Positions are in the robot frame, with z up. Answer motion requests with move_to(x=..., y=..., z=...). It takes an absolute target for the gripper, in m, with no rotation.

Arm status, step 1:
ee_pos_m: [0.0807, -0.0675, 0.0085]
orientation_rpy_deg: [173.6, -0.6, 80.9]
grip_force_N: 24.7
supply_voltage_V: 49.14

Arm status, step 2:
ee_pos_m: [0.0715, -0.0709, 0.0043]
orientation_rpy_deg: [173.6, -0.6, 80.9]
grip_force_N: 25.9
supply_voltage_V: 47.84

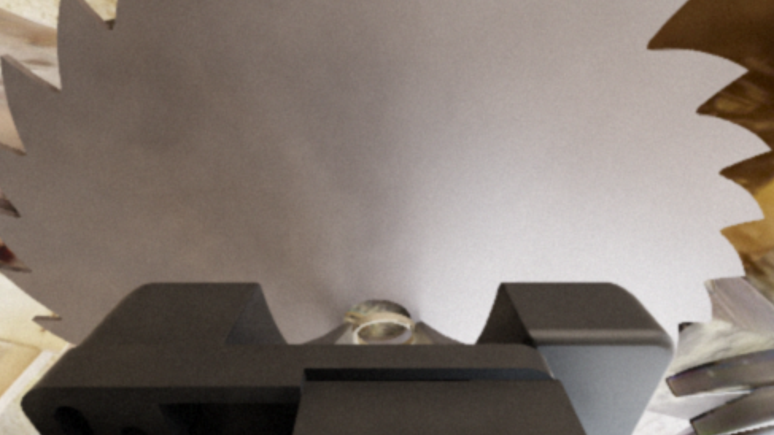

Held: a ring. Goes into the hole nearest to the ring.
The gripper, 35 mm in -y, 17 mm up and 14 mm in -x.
move_to(x=0.0575, y=-0.1059, z=0.0213)
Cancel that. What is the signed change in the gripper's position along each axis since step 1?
[-0.0092, -0.0034, -0.0042]
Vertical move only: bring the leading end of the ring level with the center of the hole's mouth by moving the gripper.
move_to(x=0.0715, y=-0.0709, z=0.0027)
